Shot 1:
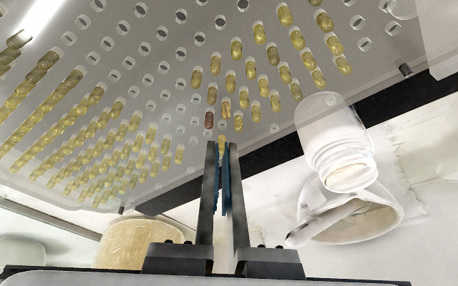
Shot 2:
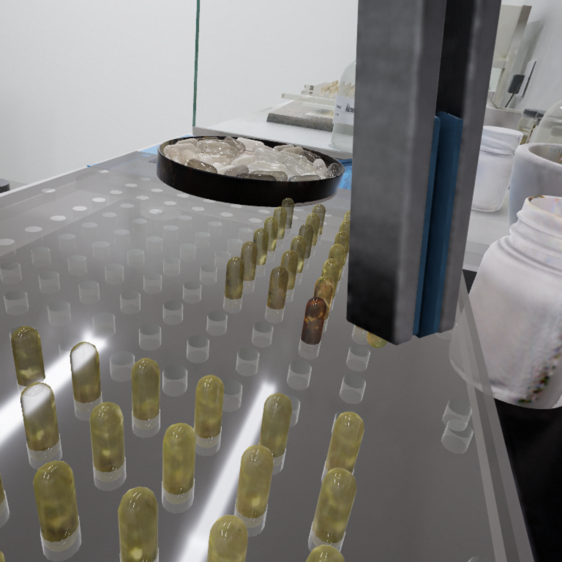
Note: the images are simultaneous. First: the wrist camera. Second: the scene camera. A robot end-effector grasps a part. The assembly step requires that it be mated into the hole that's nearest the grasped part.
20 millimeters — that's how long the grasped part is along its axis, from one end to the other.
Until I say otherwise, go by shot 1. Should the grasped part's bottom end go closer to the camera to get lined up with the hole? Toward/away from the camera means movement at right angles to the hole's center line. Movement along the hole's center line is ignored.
yes
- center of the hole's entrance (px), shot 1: (222, 127)
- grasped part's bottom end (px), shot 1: (222, 135)
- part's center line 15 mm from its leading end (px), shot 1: (221, 149)
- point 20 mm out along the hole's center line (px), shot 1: (221, 145)
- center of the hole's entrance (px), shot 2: (359, 350)
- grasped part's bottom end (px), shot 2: (375, 346)
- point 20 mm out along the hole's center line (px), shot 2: (373, 293)
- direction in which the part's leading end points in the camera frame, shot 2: [-0.12, 0.89, 0.45]
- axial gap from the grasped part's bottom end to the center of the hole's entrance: 5 mm
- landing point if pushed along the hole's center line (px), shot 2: (372, 359)
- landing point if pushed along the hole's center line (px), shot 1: (222, 131)
